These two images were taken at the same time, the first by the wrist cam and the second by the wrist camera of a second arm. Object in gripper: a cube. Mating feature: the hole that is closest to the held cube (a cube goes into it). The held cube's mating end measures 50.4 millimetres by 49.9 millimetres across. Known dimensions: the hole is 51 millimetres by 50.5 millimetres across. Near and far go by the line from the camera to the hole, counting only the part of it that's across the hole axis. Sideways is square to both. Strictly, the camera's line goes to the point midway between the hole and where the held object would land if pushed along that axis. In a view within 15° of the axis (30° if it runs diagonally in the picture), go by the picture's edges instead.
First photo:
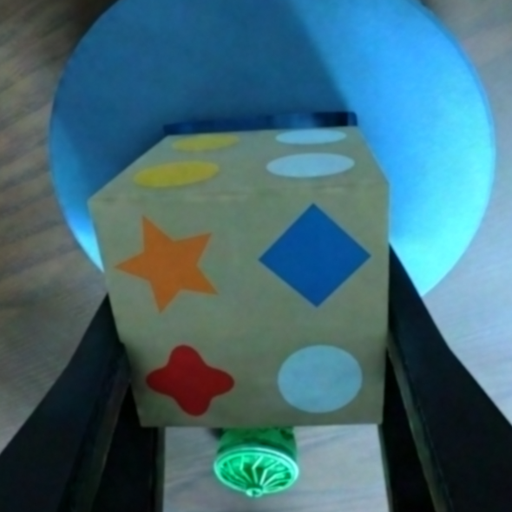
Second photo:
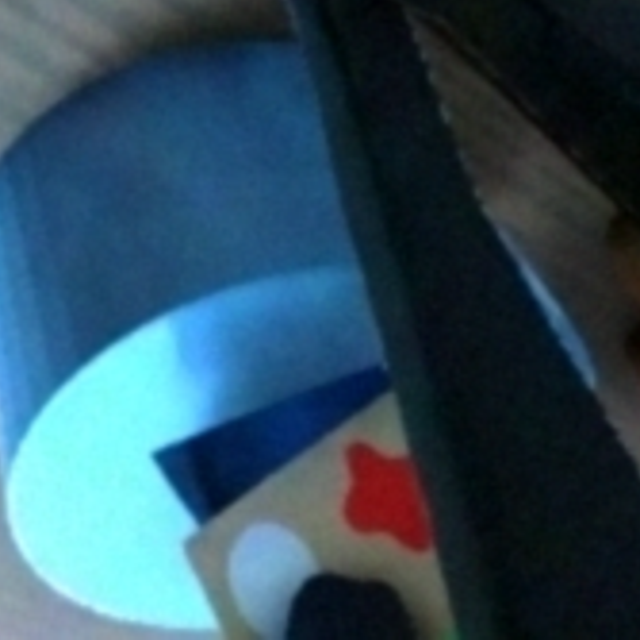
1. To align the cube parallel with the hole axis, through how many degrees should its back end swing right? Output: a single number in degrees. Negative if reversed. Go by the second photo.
-13
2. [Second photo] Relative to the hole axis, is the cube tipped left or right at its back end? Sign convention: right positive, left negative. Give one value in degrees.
13
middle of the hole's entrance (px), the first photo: (266, 201)
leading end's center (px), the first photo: (265, 219)
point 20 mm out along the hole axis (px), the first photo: (261, 244)
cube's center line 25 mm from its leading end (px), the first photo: (259, 261)
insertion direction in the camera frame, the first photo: [0.06, -0.61, 0.79]
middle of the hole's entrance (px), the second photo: (302, 470)
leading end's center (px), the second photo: (316, 519)
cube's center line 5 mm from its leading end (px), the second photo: (335, 548)
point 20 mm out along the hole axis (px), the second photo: (354, 598)
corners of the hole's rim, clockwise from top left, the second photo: (145, 451), (388, 359), (449, 488), (226, 568)
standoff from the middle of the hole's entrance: 7.7 mm
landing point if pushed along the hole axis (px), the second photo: (298, 472)
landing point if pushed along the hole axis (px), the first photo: (267, 204)
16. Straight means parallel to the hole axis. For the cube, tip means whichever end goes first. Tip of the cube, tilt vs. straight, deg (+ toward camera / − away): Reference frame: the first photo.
-13°
